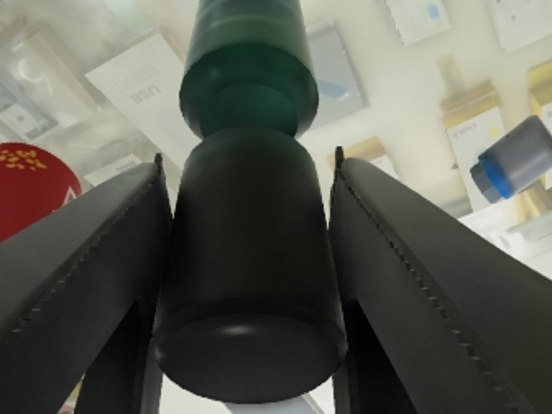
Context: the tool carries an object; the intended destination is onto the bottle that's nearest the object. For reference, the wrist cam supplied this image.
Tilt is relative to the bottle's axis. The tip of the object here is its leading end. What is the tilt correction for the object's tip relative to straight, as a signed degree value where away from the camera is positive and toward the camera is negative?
-9°
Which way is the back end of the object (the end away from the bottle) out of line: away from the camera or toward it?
Toward it
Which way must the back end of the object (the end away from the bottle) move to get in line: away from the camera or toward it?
Away from the camera
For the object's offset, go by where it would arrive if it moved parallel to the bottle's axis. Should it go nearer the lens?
No
